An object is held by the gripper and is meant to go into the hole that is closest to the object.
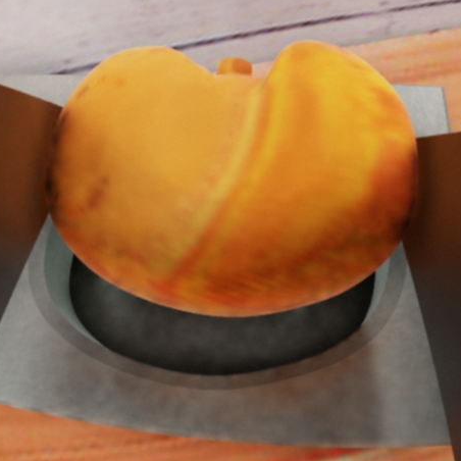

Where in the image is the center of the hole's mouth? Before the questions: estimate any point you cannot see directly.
(213, 240)

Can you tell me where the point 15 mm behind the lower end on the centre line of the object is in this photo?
(236, 163)

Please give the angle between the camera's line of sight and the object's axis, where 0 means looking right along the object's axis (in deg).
12 degrees

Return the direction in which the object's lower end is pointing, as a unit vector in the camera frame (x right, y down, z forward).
[-0.02, 0.28, 0.96]

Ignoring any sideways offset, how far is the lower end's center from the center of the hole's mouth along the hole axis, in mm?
8.7 mm

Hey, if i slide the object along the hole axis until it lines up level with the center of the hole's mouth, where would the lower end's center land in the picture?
(234, 203)

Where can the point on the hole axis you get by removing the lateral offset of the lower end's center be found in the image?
(209, 223)

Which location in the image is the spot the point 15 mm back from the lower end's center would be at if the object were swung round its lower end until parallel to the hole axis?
(225, 142)

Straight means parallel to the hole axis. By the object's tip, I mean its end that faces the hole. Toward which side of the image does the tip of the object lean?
Left

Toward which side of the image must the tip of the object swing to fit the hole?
Right

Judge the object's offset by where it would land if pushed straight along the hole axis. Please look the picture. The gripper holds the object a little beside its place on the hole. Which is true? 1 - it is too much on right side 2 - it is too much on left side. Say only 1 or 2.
1

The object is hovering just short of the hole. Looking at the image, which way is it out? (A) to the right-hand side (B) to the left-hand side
A

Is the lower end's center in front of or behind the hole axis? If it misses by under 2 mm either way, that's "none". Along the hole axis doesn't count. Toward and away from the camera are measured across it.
behind

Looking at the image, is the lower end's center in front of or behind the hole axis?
behind

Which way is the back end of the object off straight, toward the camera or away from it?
Toward the camera, by 15°.
